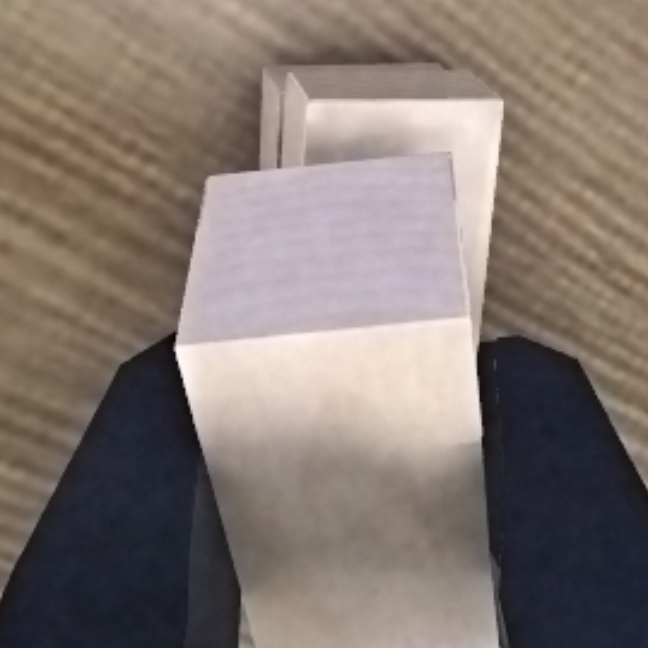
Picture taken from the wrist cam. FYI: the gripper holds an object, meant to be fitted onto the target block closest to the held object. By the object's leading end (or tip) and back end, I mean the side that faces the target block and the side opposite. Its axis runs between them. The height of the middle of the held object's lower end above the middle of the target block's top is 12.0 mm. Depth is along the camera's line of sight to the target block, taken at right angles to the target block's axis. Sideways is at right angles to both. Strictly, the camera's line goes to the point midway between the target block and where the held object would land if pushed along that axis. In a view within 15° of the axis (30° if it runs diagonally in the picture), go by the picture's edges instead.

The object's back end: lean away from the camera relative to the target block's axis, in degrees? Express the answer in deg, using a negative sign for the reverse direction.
8

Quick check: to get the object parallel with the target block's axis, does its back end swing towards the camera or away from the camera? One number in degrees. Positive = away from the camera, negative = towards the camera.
-8

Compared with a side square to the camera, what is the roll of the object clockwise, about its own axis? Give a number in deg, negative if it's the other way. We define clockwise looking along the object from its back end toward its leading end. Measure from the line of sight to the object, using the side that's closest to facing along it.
-7

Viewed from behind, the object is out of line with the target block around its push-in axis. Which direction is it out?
Counterclockwise

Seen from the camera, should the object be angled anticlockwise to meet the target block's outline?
No

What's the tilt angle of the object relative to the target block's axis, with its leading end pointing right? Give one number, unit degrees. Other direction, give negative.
19

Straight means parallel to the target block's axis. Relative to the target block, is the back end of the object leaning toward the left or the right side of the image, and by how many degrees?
Toward the left side, 19 degrees

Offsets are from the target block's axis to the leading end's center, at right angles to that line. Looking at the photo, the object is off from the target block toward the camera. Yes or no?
Yes

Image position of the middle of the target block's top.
[392, 302]

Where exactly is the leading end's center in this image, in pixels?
[359, 350]

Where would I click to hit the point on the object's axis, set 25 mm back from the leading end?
[359, 510]

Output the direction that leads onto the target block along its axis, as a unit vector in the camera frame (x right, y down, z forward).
[-0.28, -0.26, 0.93]

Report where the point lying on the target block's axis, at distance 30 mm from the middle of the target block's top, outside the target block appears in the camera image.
[459, 418]

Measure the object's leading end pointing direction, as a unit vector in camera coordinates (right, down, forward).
[-0.03, -0.50, 0.87]

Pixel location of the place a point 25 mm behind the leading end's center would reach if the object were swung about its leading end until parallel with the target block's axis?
[413, 462]

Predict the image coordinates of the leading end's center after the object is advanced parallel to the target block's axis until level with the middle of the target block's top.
[338, 308]
